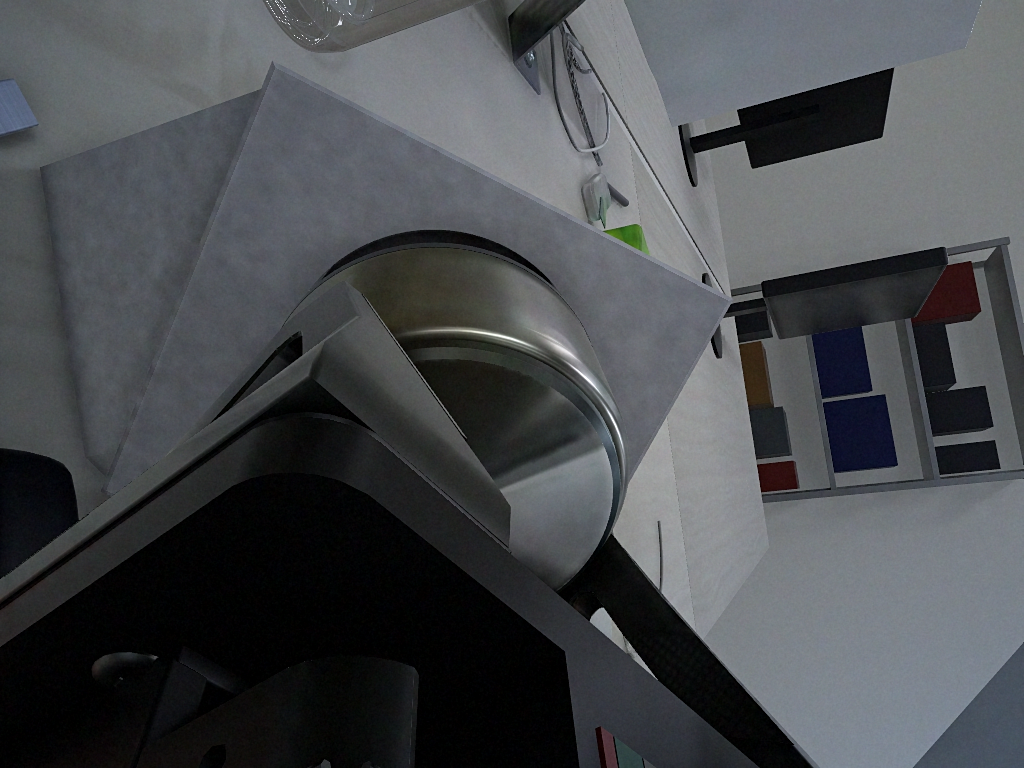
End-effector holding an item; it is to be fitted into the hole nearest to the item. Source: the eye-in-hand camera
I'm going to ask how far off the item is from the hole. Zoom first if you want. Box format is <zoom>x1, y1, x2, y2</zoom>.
<zoom>210, 100, 720, 610</zoom>
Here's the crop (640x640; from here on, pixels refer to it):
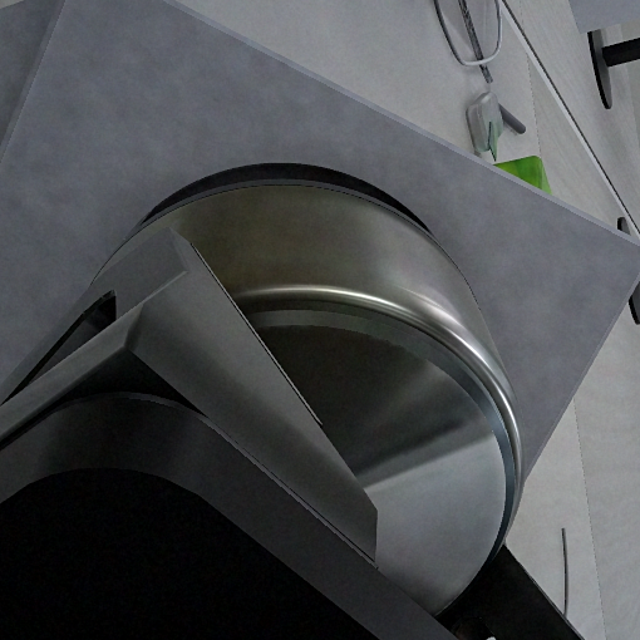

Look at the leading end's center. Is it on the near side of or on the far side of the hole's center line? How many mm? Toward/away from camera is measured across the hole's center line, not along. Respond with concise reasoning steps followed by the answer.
Leading end at (282, 372), hole at (284, 357)
Gap along the axis ≈ 13.5 mm
Pushed straight in, it lands at (283, 351)
Its miss has a component of 6.1 px to the near side
Scale that way ≈ 5.17 px/mm
Offset = 6.1 / 5.17 = 1.2 mm
Final answer: near side, 1.2 mm

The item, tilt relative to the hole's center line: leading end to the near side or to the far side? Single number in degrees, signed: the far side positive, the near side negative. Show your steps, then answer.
Leading end at (282, 372)
10 mm back along its center line: (284, 405)
If it were straight, that would be at (281, 390)
The difference has a component of 14.7 px to the far side
At about 5.81 px/mm, that's 14.7 / 5.81 = 2.5 mm
Its rear end leans asin(2.5 / 10) = 14° that way, so its leading end points to the near side
Final answer: -14

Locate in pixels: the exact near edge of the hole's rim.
(294, 163)

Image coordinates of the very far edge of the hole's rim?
(275, 532)

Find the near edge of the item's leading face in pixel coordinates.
(296, 178)

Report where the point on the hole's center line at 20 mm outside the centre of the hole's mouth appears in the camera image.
(282, 391)

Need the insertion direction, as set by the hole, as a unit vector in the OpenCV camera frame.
[-0.08, -0.28, 0.96]

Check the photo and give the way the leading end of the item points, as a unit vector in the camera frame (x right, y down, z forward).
[-0.12, -0.51, 0.85]
